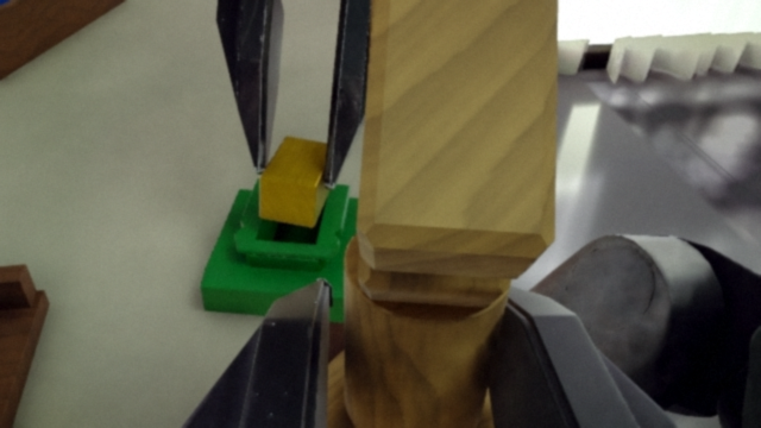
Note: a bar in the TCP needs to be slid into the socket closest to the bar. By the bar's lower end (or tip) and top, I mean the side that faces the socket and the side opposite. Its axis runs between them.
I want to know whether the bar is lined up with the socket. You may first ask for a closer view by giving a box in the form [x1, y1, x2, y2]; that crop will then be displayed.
[220, 130, 360, 270]
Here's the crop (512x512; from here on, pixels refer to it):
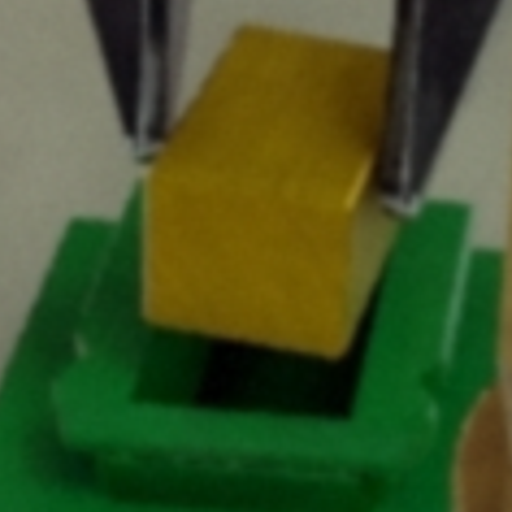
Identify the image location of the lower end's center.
[284, 258]
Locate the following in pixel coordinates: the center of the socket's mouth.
[270, 305]
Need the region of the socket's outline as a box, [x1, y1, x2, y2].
[125, 201, 400, 422]
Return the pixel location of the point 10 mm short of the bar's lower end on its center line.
[290, 153]
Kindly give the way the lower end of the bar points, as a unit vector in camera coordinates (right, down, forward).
[-0.12, 0.82, 0.55]
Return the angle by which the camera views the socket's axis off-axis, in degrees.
53°
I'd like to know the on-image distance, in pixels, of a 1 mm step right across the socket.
12.3
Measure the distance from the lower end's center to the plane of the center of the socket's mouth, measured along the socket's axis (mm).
3.8 mm
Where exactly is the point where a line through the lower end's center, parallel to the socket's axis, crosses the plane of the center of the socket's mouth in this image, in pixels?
[286, 295]
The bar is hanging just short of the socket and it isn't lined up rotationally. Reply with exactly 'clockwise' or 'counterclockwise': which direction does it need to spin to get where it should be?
counterclockwise
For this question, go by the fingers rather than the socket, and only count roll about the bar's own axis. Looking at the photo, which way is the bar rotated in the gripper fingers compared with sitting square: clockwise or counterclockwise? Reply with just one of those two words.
clockwise
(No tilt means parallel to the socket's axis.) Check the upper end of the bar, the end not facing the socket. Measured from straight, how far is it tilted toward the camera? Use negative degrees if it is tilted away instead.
-3°
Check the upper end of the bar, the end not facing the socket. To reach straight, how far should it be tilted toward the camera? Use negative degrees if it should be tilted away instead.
3°
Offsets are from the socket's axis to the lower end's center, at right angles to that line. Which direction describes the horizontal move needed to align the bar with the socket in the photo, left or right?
Left
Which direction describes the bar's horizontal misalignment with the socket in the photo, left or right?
Right
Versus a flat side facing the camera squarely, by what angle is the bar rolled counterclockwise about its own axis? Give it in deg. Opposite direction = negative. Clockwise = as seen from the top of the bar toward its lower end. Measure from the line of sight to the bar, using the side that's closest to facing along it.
-13
